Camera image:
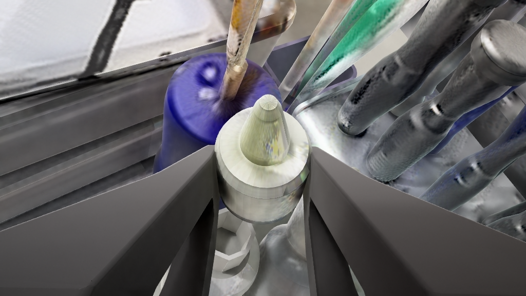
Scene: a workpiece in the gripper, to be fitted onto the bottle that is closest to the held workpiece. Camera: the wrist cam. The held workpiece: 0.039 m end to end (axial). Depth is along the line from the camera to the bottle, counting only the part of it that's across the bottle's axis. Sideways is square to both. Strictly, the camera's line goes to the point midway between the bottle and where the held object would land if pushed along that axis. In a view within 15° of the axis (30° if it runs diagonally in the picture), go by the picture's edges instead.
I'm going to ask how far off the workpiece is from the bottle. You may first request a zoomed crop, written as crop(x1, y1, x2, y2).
crop(110, 6, 400, 296)
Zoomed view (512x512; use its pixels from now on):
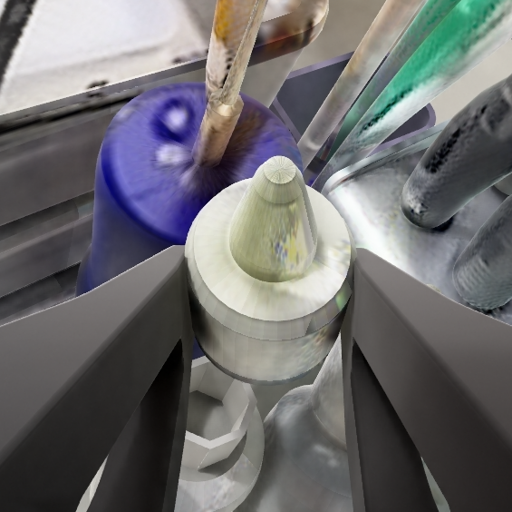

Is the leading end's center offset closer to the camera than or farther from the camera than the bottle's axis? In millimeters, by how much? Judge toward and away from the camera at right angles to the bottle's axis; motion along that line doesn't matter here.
farther, 3.3 mm

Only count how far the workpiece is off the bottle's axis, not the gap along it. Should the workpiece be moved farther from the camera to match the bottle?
No

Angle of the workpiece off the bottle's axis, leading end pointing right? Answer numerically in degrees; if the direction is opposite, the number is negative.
+10.0

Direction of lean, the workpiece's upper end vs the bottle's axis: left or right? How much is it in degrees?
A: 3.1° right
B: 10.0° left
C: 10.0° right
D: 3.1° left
B

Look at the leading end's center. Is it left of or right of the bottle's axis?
right

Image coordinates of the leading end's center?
(264, 313)

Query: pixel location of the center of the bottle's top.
(209, 400)

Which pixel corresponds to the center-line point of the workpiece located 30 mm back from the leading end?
(270, 210)

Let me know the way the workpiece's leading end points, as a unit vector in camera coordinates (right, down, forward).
[-0.03, 0.47, 0.88]

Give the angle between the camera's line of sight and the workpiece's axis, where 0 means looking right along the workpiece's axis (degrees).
23.6°

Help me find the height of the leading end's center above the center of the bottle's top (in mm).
36.9 mm

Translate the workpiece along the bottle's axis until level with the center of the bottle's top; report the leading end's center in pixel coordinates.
(223, 389)
